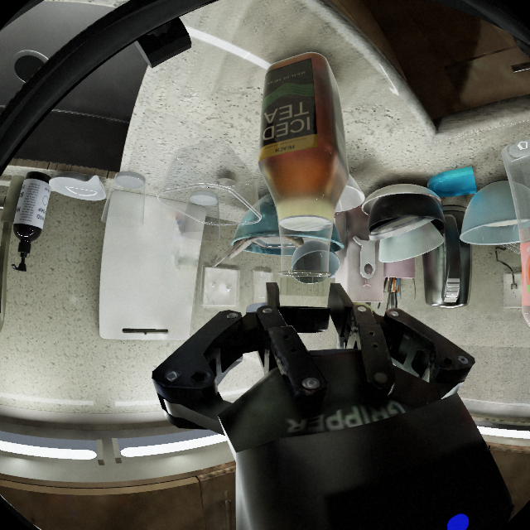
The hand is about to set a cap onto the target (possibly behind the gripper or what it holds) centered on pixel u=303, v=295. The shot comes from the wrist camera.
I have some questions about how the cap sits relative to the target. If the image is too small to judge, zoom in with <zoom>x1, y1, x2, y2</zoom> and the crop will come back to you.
<zoom>240, 260, 350, 370</zoom>
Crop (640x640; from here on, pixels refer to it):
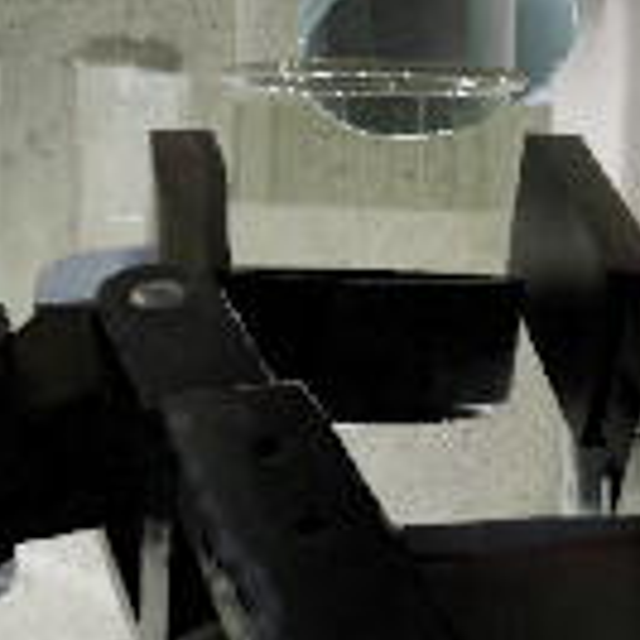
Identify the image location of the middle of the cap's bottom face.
[361, 273]
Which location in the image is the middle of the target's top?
[367, 208]
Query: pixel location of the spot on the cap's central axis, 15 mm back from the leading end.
[355, 396]
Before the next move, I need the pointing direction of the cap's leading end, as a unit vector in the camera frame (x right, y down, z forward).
[0.05, -0.99, 0.13]
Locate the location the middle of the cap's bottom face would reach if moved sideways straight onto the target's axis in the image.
[364, 272]
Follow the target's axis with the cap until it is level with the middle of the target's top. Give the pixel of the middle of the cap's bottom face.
[364, 208]
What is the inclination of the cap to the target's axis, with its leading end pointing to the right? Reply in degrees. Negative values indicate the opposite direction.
0
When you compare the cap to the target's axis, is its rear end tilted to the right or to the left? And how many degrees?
0°
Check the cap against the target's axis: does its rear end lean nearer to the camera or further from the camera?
Nearer
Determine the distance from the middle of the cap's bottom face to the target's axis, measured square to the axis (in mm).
2.4 mm
